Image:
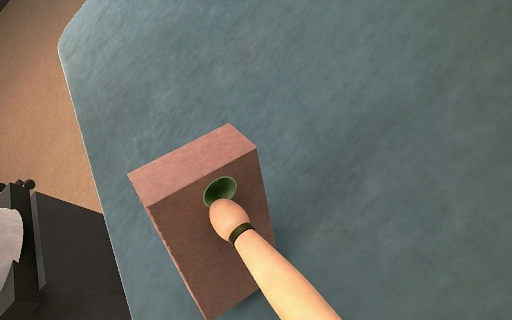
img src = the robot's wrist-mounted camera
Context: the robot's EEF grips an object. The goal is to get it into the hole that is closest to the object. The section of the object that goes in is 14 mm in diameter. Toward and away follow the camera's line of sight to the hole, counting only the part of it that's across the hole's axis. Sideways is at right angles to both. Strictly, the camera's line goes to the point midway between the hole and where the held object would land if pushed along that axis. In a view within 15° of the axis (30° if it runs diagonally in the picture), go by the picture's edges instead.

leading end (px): (215, 203)
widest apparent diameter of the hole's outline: 35 px
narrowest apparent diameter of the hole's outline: 24 px
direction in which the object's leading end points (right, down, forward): [-0.60, -0.59, 0.54]
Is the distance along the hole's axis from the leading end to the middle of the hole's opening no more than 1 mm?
yes
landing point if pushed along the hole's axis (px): (214, 202)
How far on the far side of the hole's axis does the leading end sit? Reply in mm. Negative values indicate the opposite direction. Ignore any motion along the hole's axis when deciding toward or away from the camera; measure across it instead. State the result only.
+2.3
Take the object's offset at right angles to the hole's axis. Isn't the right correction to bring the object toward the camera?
Yes
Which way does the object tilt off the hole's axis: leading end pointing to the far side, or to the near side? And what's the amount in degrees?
near side, 10.1 degrees
